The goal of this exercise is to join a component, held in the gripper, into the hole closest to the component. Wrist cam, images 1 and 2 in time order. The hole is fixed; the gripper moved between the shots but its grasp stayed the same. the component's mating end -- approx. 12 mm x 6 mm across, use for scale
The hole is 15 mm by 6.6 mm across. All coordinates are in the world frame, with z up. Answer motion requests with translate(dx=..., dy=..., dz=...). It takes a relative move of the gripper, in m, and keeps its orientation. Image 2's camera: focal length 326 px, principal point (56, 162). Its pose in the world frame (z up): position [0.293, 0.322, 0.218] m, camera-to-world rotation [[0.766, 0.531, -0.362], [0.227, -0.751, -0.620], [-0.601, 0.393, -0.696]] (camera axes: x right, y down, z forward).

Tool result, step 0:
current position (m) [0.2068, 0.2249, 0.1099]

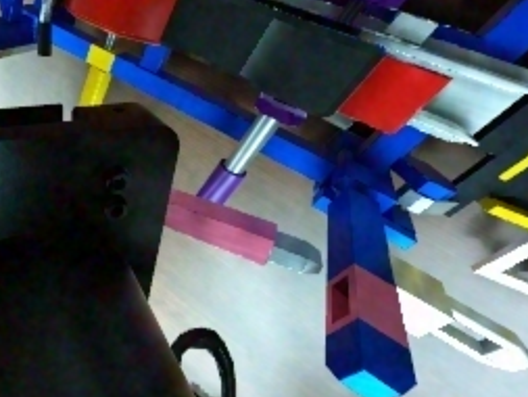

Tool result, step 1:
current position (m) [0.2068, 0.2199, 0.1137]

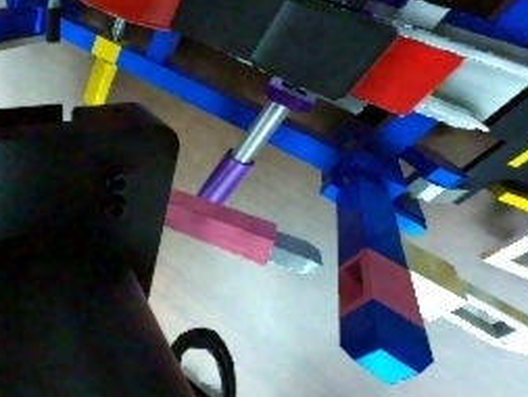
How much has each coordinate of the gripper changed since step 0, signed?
[0.0000, -0.0050, 0.0038]
